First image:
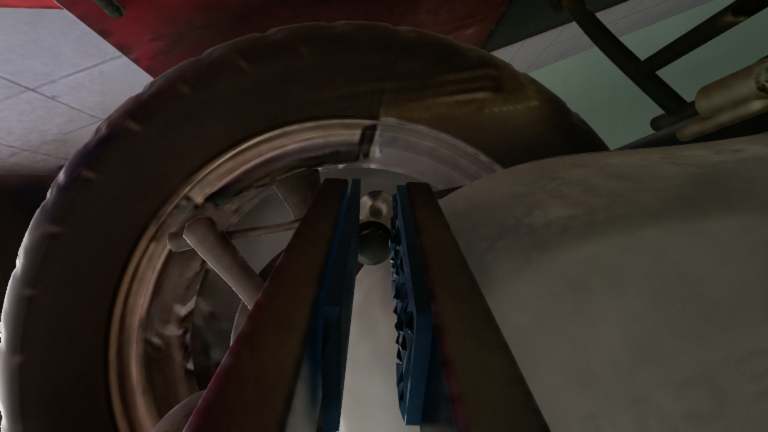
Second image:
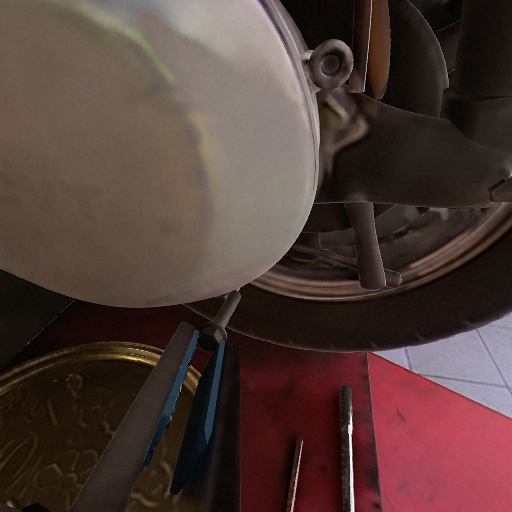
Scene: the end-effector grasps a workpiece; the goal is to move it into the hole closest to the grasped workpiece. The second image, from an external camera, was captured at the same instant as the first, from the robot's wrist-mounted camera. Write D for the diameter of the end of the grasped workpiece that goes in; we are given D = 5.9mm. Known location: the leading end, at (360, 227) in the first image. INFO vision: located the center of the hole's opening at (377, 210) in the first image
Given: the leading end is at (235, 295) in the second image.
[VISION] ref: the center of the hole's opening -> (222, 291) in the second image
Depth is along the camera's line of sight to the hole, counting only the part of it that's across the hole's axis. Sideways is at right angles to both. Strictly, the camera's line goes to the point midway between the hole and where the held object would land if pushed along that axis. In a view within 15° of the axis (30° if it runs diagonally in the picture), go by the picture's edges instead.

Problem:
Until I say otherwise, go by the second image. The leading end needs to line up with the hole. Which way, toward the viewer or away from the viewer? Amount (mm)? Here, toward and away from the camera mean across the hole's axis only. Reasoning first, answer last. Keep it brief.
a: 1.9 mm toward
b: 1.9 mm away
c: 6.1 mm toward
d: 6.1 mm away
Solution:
Leading end at (235, 295), hole at (222, 291)
Gap along the axis ≈ 5.9 mm
Pushed straight in, it lands at (238, 288)
Its miss has a component of 8.9 px toward the viewer
Scale that way ≈ 1.45 px/mm
Offset = 8.9 / 1.45 = 6.1 mm
=> d
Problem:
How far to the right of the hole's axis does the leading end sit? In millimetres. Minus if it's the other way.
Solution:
+6.8
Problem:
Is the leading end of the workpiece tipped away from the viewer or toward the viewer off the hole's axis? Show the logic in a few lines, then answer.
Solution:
If it were straight, the workpiece would be seen about 42° from end-on
It's seen about 32° from end-on
Its tail end leans 42 - 32 = 10° toward the viewer, so its leading end points away from the viewer
=> away
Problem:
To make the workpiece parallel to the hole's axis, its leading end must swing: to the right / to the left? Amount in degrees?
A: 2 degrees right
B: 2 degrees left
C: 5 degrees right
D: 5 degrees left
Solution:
D
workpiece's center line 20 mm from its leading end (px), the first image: (366, 235)
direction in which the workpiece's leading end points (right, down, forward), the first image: [-0.15, -0.10, 0.98]
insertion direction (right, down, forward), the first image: [-0.06, 0.06, 1.00]
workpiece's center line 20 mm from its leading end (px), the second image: (223, 316)
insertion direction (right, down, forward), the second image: [0.20, -0.53, 0.83]
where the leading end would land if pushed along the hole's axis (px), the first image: (360, 227)
